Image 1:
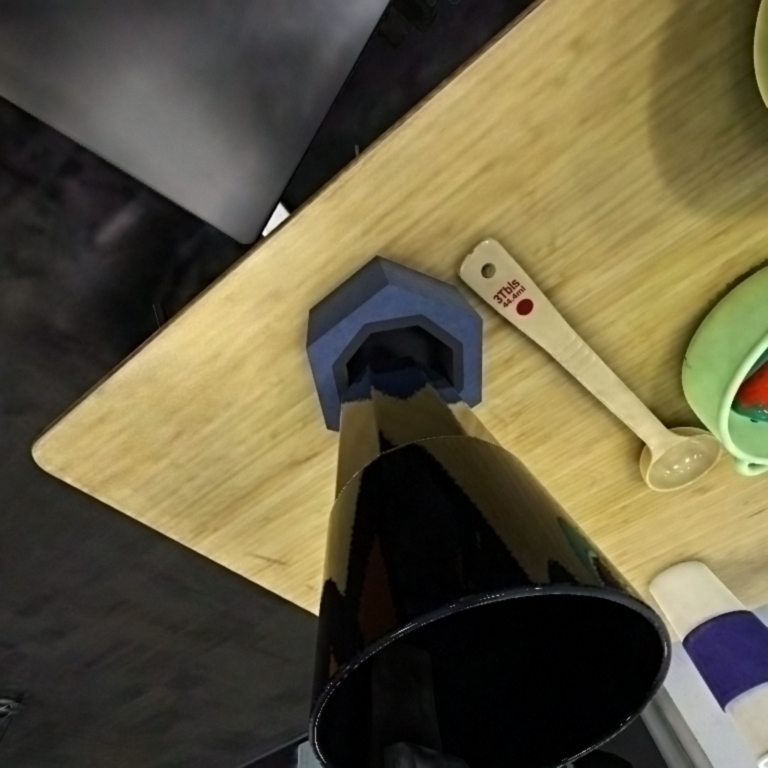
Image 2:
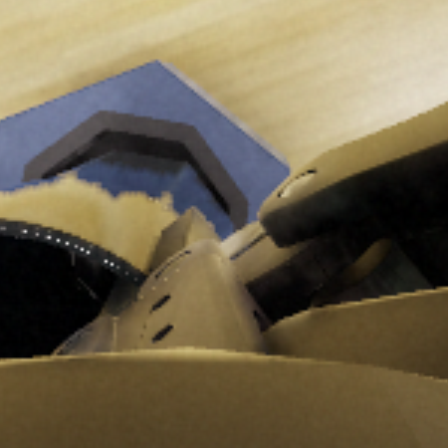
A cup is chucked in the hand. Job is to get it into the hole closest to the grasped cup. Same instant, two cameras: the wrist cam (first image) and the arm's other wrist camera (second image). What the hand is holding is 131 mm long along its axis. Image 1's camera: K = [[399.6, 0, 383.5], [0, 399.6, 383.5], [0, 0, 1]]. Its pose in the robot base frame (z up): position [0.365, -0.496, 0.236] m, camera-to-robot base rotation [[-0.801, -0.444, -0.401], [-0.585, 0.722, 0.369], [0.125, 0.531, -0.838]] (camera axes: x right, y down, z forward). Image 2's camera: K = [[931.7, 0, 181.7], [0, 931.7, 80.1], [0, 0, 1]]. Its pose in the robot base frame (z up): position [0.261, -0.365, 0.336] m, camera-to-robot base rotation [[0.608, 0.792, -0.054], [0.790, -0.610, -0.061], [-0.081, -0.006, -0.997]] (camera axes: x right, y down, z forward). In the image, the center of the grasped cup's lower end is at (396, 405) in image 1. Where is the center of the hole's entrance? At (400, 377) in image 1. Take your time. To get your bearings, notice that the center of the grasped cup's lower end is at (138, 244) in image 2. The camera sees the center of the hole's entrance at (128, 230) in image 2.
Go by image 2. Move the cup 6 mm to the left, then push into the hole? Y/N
No. Swing the cup's back end 2° to the right and 5° toward the top of the picture, pivoting on its leading end. Then make that move, and slide it straight in.
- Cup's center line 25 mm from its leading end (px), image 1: (405, 432)
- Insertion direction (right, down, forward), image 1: [-0.13, -0.53, 0.84]
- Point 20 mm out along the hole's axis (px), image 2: (118, 241)
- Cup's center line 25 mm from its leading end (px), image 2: (122, 269)
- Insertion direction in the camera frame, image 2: [0.08, 0.01, 1.00]
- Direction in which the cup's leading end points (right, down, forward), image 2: [0.12, -0.09, 0.99]
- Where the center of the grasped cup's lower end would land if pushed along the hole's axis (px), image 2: (148, 231)
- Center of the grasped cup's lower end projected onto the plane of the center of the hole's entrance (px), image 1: (389, 381)
